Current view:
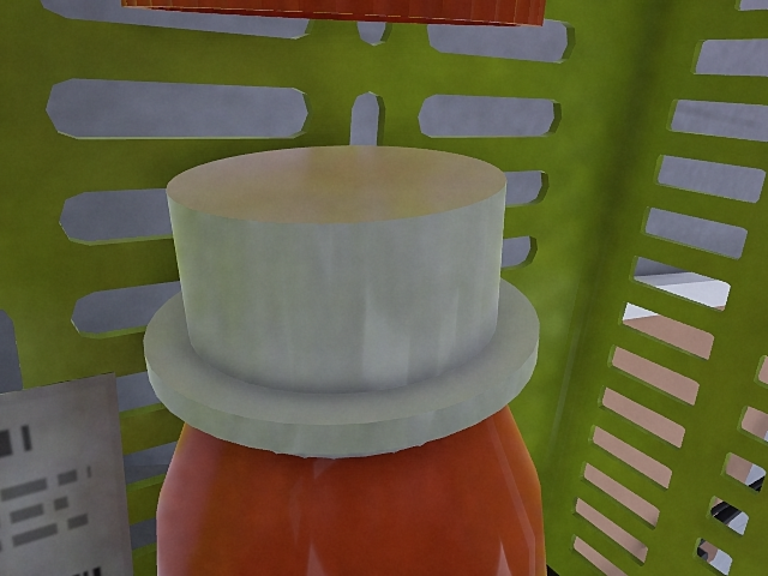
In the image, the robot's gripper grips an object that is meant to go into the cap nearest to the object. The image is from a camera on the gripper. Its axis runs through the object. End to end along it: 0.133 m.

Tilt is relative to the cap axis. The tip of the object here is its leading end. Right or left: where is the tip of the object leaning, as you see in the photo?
left
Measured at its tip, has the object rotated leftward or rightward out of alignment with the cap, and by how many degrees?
Leftward, 3°
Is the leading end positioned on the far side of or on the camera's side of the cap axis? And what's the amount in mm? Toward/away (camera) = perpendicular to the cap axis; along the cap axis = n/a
Hard to tell from this view: probably between 26.0 mm to the camera's side and 3.0 mm to the far side. A closer look or another angle would help.
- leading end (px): [339, 174]
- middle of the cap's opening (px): [338, 17]
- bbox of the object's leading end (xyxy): [166, 145, 506, 223]
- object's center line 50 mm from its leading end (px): [354, 540]
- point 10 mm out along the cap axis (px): [337, 121]
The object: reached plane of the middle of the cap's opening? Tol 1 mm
no
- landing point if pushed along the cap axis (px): [341, 17]
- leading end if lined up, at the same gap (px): [336, 167]
